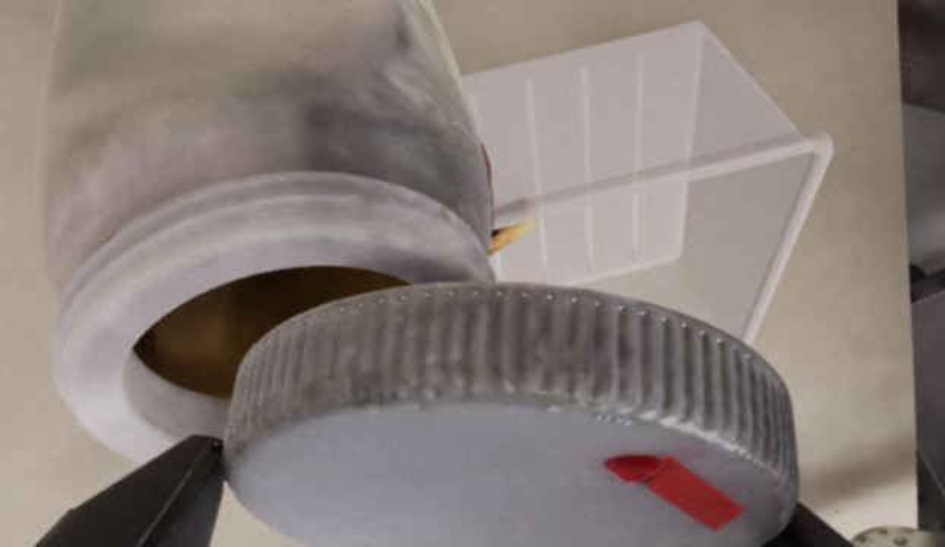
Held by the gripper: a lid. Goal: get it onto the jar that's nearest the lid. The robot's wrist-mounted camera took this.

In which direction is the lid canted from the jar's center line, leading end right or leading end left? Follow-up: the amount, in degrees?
right, 17°
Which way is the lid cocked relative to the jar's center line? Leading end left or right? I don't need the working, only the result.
right
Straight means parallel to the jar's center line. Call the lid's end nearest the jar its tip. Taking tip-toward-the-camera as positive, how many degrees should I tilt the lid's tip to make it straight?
-6 degrees
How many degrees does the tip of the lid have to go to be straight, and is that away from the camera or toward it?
6°, away from the camera
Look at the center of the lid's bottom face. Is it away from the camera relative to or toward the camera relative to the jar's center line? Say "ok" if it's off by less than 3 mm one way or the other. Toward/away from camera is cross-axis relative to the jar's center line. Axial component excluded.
toward
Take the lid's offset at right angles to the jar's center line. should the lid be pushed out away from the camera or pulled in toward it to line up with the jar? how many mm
pushed out away from the camera, 3.7 mm
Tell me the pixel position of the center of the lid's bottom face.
(510, 420)
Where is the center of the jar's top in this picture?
(293, 377)
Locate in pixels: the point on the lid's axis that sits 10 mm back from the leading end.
(505, 525)
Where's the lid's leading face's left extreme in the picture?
(244, 405)
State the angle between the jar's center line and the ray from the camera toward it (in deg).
56°
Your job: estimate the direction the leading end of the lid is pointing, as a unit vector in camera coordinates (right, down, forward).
[0.06, -0.85, 0.53]
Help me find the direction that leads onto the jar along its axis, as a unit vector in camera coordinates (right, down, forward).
[-0.23, -0.76, 0.61]
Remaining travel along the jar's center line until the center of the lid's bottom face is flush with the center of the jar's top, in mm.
12.2 mm
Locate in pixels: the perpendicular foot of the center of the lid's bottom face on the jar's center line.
(306, 484)
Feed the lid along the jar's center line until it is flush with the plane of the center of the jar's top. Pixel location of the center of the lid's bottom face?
(481, 317)
